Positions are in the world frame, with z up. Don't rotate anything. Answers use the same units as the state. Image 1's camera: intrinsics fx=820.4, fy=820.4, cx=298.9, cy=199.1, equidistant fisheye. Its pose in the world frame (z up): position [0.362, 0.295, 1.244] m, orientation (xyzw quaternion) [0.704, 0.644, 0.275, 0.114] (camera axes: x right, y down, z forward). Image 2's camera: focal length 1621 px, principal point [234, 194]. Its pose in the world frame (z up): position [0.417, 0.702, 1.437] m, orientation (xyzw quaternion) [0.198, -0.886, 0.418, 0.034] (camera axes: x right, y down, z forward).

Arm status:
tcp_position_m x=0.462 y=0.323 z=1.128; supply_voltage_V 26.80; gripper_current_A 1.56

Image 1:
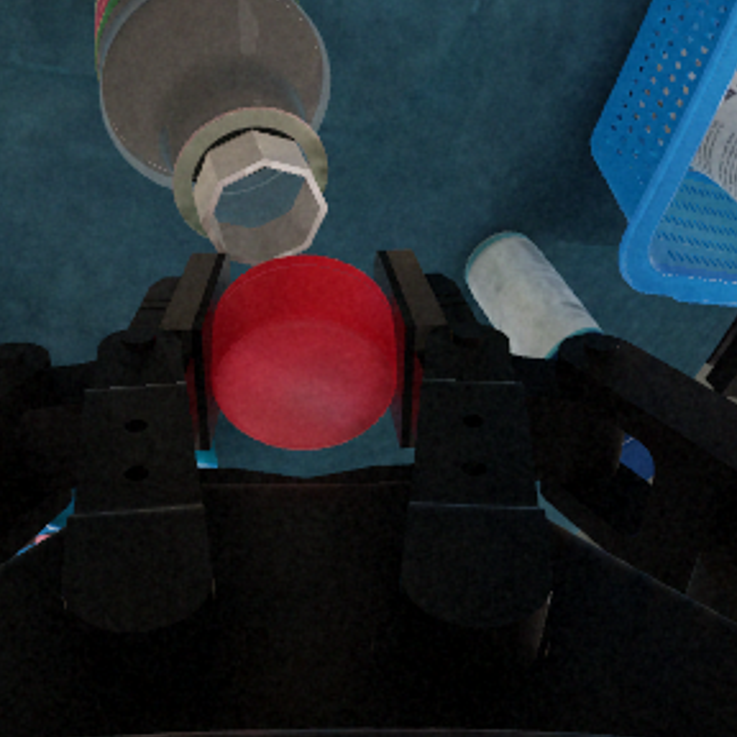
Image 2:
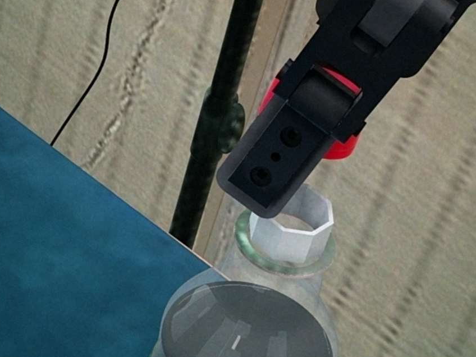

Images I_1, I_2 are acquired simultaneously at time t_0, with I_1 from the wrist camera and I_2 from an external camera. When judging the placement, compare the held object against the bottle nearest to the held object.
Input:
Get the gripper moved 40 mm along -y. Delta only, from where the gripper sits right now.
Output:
x=0.000 y=-0.040 z=0.000
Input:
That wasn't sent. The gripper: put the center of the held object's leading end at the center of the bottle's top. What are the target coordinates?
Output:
x=0.457 y=0.323 z=1.099
